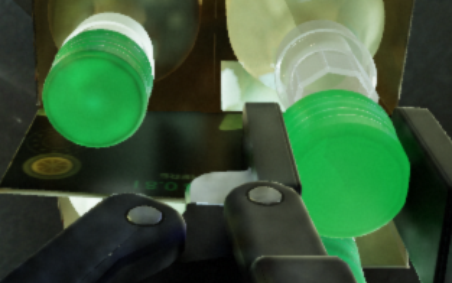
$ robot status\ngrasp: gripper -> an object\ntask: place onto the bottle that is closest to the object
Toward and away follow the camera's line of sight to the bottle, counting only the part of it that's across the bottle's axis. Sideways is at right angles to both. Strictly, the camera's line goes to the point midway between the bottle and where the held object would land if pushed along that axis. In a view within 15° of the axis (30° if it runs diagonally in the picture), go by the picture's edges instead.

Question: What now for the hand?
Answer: Shift the object 3.2 mm right and 2.5 mm away from the camera. Then push it straight on.
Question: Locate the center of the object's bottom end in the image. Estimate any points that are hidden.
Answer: (331, 141)
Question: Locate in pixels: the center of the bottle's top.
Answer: (334, 106)
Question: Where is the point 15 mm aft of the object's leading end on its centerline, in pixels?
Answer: (343, 177)
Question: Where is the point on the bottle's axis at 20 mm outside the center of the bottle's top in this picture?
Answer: (348, 144)
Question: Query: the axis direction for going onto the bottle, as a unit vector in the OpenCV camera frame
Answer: [0.07, -0.35, 0.94]
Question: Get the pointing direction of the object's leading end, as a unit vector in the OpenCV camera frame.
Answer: [0.05, -0.37, 0.93]
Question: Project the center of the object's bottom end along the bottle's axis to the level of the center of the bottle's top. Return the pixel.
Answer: (318, 101)
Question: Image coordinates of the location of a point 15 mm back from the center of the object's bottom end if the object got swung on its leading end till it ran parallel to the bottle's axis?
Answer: (341, 176)
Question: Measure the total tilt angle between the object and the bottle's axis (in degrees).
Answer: 2°
